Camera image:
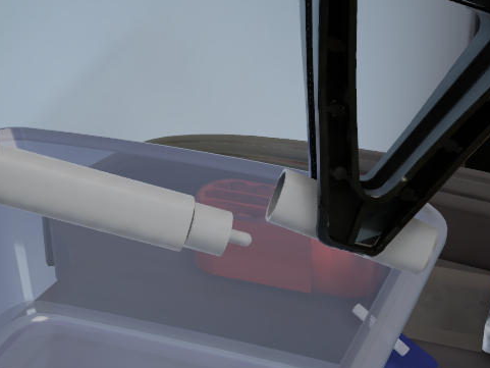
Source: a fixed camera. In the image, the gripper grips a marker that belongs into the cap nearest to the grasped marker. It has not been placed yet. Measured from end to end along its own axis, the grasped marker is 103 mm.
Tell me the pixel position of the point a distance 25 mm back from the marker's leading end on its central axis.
[145, 212]
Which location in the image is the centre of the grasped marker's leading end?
[251, 241]
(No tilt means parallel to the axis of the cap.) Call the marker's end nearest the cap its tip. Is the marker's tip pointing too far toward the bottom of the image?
No
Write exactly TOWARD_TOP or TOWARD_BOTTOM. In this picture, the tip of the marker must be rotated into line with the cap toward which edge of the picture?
TOWARD_BOTTOM
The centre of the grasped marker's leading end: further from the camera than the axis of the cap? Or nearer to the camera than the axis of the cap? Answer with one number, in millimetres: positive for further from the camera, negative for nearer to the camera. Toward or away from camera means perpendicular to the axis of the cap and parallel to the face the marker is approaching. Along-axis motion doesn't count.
-1.4
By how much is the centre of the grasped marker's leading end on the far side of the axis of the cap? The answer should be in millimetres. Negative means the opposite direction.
-1.4
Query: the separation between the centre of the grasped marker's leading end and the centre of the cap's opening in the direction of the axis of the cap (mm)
1.8 mm
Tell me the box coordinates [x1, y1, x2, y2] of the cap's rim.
[267, 171, 285, 217]
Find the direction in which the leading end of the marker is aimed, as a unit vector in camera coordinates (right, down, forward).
[0.95, 0.25, 0.18]
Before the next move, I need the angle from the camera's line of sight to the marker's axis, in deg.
76.3°
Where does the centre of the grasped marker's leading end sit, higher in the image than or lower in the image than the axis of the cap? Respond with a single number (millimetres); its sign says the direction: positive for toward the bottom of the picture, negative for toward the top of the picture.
11.8
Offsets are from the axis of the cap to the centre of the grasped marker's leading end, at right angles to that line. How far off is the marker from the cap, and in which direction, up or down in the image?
11.8 mm down
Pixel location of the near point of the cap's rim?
[279, 195]
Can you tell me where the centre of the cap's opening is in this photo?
[276, 194]
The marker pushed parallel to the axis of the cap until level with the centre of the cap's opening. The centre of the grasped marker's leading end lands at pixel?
[258, 243]
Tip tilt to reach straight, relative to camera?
6.0° toward the camera.
